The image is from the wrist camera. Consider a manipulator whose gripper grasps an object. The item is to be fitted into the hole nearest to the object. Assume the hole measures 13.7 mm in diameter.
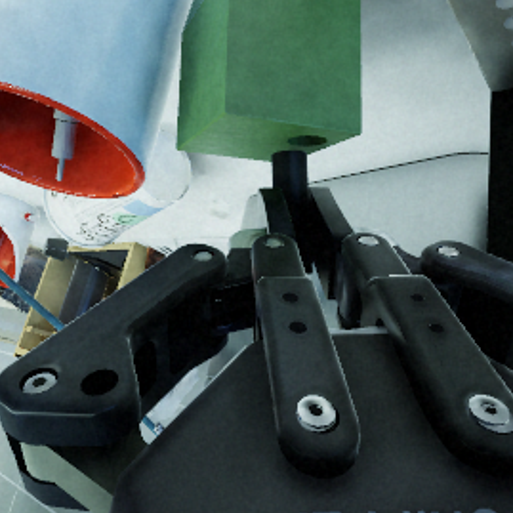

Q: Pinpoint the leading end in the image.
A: x=288, y=154

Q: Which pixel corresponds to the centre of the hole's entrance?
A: x=307, y=141

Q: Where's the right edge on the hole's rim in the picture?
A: x=327, y=140

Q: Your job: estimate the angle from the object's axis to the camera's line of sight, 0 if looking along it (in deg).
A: 76

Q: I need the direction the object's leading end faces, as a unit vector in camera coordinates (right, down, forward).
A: [-0.01, -0.99, 0.15]

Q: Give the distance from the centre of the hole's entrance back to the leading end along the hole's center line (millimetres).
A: 3

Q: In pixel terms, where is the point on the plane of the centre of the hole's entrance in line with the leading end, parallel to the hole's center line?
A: x=289, y=145

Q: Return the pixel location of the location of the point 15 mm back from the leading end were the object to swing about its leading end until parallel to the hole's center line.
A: x=288, y=196

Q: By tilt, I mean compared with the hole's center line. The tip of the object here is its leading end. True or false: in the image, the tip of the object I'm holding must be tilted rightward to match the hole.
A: True

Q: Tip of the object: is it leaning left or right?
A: Left.

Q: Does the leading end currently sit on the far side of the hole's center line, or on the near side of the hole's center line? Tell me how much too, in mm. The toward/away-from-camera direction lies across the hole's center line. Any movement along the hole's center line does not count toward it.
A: Hard to tell from this view: somewhere between 1 mm to the far side and 11 mm to the far side. I'd look again from closer, or from another side.
